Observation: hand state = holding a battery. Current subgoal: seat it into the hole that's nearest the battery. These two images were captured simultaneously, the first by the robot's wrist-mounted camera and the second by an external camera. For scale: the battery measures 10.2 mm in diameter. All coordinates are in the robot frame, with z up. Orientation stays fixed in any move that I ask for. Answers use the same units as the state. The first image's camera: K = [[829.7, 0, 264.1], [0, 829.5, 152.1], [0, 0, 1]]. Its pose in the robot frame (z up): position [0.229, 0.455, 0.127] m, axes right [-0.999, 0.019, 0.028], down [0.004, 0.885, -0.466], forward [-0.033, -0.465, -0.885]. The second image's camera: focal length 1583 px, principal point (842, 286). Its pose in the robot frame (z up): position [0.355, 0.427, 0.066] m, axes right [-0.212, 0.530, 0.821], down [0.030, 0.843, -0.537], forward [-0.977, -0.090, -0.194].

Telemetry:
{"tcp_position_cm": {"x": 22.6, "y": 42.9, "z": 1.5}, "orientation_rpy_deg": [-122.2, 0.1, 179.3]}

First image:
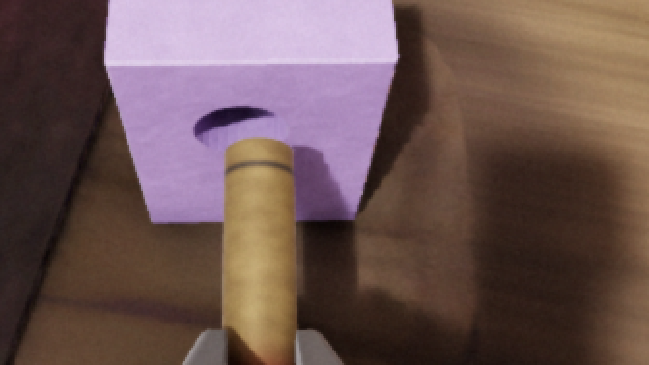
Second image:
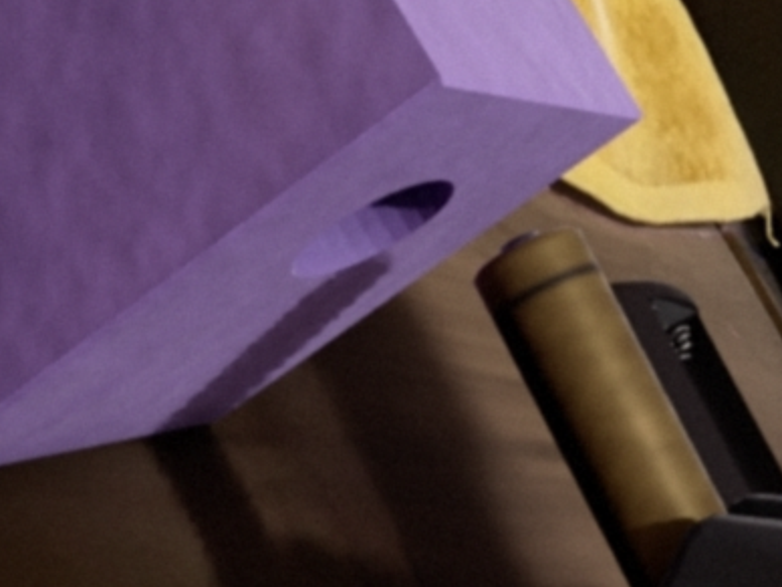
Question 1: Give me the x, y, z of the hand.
{"x": 22.6, "y": 42.9, "z": 1.5}
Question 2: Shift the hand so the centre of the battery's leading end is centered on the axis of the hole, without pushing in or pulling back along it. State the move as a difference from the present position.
{"x": 0.3, "y": 0.0, "z": -1.0}
